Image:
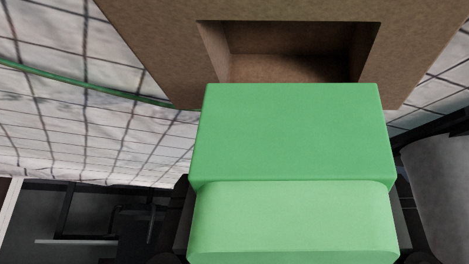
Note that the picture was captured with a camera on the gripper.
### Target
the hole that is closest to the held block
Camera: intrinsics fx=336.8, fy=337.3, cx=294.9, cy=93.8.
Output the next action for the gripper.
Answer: Tilt the held block's rear end 13.9° further from the camera, pivoting on its leading end. Shift the held block 8.1 mm nearer to the camera. Then guide it straight in.

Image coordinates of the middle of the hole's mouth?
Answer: x=288, y=67

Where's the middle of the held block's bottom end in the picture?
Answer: x=291, y=129

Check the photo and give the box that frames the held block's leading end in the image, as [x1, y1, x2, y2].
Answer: [205, 82, 377, 164]

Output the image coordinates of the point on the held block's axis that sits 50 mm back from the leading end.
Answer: x=292, y=252

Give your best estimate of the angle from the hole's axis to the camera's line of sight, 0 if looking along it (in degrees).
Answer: 60.1°

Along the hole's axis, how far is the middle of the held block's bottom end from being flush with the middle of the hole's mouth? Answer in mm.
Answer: 26.3 mm

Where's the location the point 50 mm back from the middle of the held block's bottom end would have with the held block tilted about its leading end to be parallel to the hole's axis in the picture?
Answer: x=291, y=257

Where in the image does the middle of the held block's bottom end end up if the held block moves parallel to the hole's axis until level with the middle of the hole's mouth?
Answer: x=291, y=76

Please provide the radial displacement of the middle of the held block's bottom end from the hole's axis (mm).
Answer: 8.2 mm
